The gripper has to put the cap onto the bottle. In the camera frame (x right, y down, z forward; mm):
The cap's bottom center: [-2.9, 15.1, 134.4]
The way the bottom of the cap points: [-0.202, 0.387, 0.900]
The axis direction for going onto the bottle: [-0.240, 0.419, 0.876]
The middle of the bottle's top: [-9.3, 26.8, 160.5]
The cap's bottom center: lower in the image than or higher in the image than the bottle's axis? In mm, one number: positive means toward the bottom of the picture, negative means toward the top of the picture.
+1

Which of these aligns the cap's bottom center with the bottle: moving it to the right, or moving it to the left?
right

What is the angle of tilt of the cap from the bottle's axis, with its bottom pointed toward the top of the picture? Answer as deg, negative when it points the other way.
+2

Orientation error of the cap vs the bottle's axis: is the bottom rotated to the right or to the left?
right
